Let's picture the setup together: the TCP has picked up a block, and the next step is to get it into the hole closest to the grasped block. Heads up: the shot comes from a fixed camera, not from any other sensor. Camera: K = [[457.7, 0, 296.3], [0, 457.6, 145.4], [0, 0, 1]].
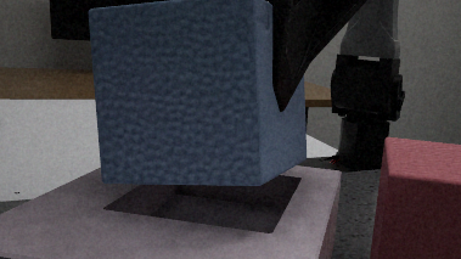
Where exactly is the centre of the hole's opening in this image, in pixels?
(215,191)
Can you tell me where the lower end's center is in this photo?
(216,171)
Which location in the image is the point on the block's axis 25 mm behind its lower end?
(212,102)
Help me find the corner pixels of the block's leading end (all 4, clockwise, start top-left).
(100,184), (186,160), (307,160), (261,186)
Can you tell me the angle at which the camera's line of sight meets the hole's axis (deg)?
70
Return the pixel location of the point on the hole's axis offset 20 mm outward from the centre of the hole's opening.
(217,139)
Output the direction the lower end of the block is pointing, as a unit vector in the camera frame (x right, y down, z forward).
[0.04, 0.99, 0.10]
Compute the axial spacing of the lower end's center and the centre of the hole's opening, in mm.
8
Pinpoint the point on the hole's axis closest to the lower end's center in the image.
(216,171)
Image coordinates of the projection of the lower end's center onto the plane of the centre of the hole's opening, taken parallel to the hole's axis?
(215,191)
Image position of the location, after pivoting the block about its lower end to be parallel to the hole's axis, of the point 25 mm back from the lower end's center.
(218,103)
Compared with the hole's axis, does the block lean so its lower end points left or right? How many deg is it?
5° right
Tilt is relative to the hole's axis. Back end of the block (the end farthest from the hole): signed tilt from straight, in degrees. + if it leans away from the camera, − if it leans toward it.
9°
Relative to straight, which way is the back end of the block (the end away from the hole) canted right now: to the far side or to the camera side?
Far side
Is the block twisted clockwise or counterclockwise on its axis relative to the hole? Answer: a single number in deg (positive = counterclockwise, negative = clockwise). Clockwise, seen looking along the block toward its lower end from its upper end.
-5
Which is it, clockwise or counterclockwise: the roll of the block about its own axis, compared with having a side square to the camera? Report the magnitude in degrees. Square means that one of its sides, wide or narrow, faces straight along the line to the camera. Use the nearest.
25° clockwise
